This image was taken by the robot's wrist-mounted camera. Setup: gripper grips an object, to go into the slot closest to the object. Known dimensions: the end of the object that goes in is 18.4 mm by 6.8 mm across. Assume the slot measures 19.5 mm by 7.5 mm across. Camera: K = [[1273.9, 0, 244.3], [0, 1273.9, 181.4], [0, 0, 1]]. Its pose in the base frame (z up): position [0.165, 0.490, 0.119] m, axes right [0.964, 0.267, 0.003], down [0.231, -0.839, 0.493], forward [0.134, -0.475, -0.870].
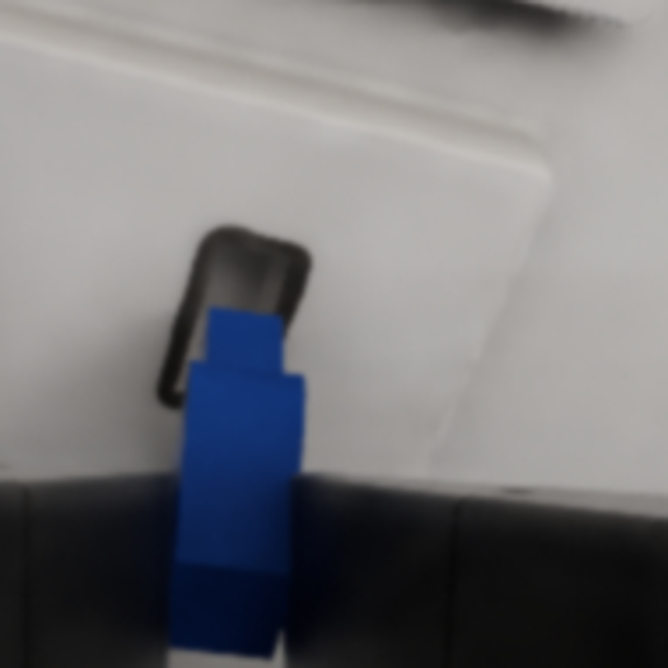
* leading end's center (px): (229, 388)
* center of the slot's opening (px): (232, 329)
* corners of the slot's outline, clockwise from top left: (220, 241), (295, 259), (242, 409), (172, 394)
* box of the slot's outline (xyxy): [172, 241, 295, 409]
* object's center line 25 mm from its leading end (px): (225, 597)
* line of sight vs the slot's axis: 36 deg
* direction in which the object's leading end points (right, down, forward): [0.00, -0.51, 0.86]
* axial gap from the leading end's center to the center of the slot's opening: 8.7 mm
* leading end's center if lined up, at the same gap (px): (231, 384)
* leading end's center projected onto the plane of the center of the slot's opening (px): (230, 333)

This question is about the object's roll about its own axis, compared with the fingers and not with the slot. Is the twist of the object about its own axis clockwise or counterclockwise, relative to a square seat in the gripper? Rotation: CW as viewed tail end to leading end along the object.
clockwise

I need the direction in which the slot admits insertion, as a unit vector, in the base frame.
[0.00, 0.00, -1.00]

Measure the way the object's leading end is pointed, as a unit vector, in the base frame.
[0.00, 0.02, -1.00]

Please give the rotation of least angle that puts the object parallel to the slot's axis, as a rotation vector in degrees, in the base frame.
[-1, 0, 0]

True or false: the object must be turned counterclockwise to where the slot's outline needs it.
False

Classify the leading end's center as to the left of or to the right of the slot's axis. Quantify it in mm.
left, 0.2 mm

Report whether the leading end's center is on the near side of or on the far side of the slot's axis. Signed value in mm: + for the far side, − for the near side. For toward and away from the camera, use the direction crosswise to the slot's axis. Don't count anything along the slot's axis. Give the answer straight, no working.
+0.6

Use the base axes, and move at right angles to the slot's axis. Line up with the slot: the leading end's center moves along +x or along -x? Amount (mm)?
0.0 mm

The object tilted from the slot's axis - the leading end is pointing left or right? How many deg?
0 deg
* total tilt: 1 deg
